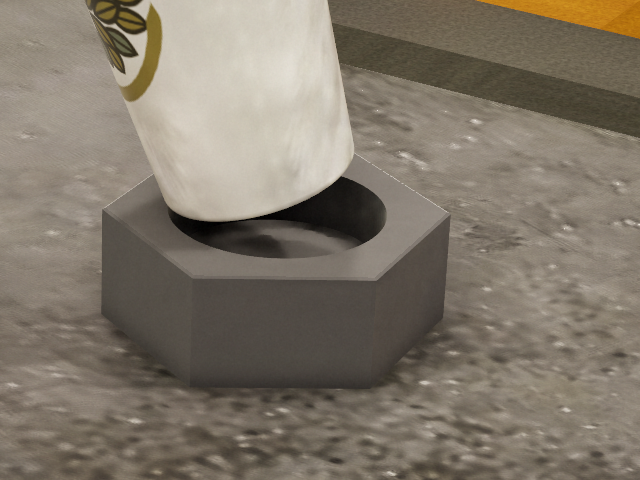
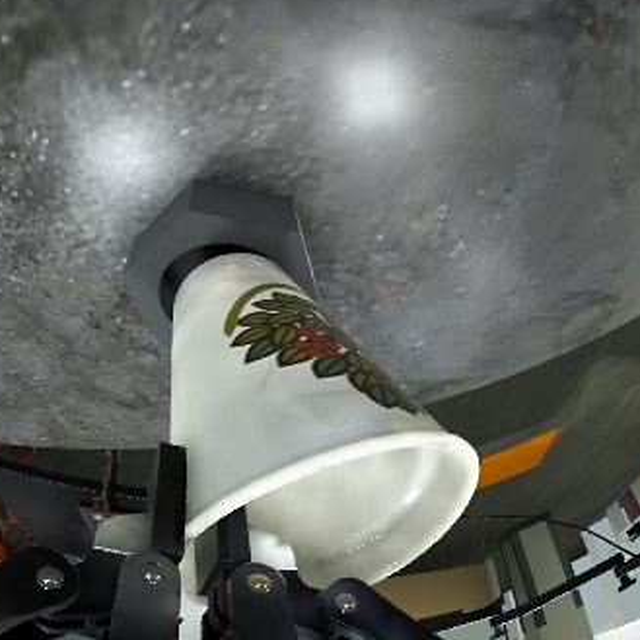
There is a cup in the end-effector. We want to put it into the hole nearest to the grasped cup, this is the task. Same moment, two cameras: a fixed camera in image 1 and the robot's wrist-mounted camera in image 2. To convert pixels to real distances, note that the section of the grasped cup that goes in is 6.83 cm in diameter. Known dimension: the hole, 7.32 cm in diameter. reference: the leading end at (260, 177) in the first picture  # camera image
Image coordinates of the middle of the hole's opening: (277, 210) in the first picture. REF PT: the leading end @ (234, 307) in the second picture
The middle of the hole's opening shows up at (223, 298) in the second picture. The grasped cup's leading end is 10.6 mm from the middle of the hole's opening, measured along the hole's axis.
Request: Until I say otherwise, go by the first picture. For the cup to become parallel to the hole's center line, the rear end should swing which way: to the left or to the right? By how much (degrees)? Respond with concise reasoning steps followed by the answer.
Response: Leading end at (260, 177)
50 mm back along its center line: (221, 41)
If it were straight, that would be at (266, 36)
The difference has a component of 44.7 px to the left
At about 3.09 px/mm, that's 44.7 / 3.09 = 14.5 mm
Its rear end leans asin(14.5 / 50) = 17° that way, so its leading end points to the right
So: 17° right
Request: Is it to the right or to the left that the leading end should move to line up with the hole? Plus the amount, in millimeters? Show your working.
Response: Leading end at (260, 177), hole at (277, 210)
Gap along the axis ≈ 10.6 mm
Pushed straight in, it lands at (259, 205)
Its miss has a component of 18.0 px to the left
Scale that way ≈ 3.0 px/mm
Offset = 18.0 / 3.0 = 6.0 mm
So: 6.0 mm right
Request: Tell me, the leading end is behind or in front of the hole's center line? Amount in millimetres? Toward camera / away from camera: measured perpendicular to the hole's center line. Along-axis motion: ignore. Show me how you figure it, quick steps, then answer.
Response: The first picture: leading end at (260, 177), hole at (277, 210)
The second picture: leading end at (234, 307), hole at (223, 298)
Let g be the gap along the axis, d the offset away from the first picture's camera, and s the offset to the right in the first picture
s ≈ -6.0 mm
In the first picture it looks 10.7 mm out along the axis: 0.91 g + 0.42 d = 10.7
In the second picture it looks 6.0 mm across the axis (right is positive): 0.73 d - 0.68 s = 6.0
Solving: g = 10.5 mm, d = 2.6 mm
So: 2.6 mm behind
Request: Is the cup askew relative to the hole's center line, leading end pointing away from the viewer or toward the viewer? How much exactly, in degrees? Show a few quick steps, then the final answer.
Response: If it were straight, the cup would be seen about 66° from end-on
It's seen about 66° from end-on
Its rear end leans 66 - 66 = 0°
So: 0°
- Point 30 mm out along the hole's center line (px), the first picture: (280, 127)
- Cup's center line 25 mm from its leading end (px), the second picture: (244, 331)
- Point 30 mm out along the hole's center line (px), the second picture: (221, 335)
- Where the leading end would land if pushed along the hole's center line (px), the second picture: (234, 295)
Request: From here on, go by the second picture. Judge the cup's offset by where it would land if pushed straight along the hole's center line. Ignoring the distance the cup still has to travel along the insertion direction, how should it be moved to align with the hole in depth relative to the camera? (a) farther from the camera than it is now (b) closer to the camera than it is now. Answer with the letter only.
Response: a
